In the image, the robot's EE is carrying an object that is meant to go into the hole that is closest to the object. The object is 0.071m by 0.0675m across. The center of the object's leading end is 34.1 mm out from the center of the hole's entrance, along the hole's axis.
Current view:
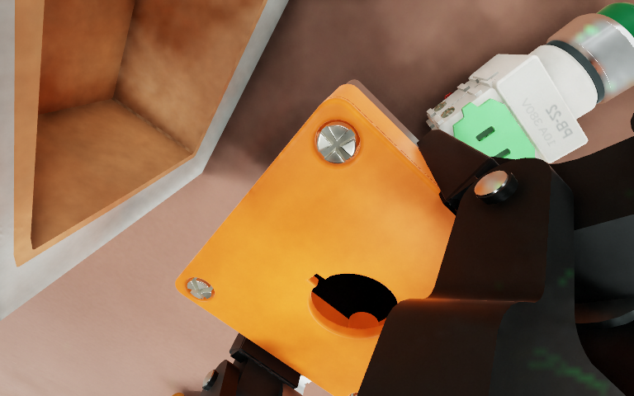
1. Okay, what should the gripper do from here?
Swing the object's tail end 5° up in the image, pivoting on its leading end. Move the object 4 mm down in the image and 9 mm closer to the camera. Then push it straight in.
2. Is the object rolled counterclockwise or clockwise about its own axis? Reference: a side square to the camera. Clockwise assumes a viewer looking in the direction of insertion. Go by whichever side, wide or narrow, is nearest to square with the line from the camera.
Counterclockwise
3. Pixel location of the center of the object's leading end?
[274, 163]
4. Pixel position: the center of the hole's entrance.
[166, 101]
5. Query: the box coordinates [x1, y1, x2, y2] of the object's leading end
[170, 73, 351, 285]
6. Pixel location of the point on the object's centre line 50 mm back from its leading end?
[379, 252]
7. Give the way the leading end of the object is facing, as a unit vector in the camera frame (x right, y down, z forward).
[-0.75, -0.63, -0.19]
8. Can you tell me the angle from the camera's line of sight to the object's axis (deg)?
89°
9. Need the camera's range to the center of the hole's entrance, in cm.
9.1 cm
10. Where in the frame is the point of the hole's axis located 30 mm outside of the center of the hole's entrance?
[255, 164]
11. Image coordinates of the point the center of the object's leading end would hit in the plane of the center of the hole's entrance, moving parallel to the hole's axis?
[185, 100]
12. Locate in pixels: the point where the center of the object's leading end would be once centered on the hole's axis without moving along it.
[266, 172]
